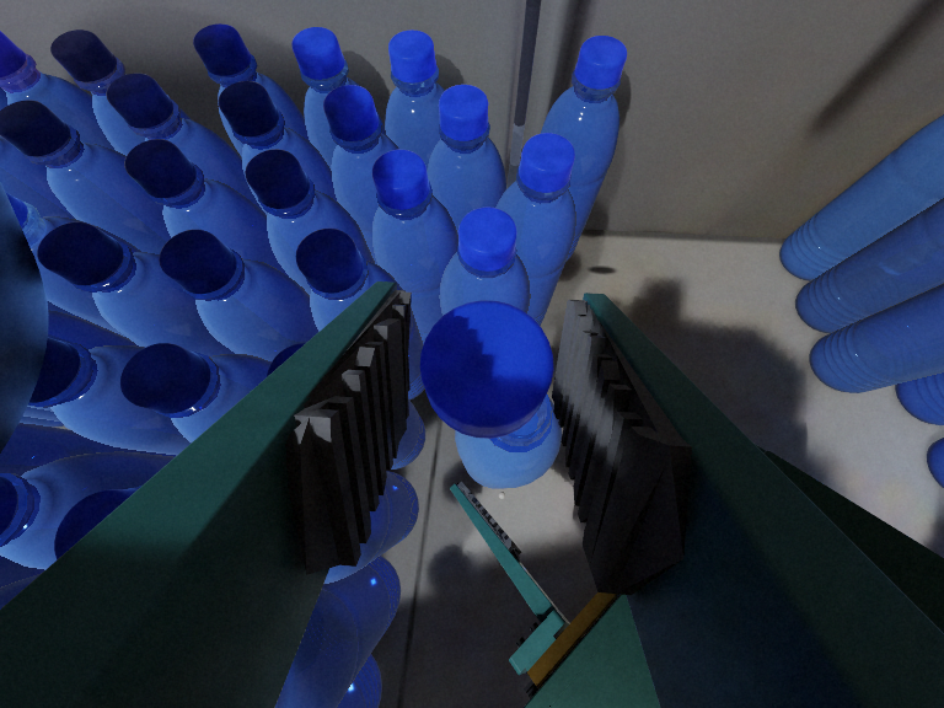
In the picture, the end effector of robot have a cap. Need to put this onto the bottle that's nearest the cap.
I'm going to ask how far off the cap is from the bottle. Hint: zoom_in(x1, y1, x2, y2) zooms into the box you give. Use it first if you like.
zoom_in(370, 300, 610, 540)
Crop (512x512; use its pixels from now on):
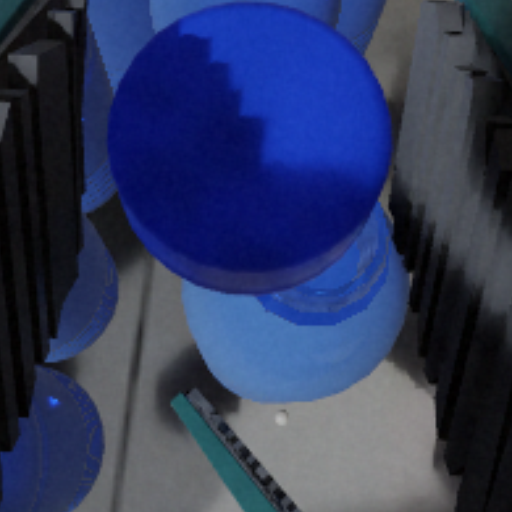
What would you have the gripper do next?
Shift the cap 15.4 mm to the right and 4.8 mm toward the top of the picture. Then push it straight on.
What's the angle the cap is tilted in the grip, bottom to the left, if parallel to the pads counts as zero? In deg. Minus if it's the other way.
-1
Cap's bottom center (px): (246,164)
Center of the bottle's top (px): (321,230)
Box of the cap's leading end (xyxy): [118, 48, 376, 294]
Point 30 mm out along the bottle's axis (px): (344,189)
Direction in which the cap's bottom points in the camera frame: [0.01, 0.35, 0.94]
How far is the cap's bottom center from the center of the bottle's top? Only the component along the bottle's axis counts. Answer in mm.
Can't tell exactly from nearly end-on: about 54 to 70 mm. A look from the side would settle it.
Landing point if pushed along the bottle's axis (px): (238,257)
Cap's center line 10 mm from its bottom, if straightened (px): (249,136)
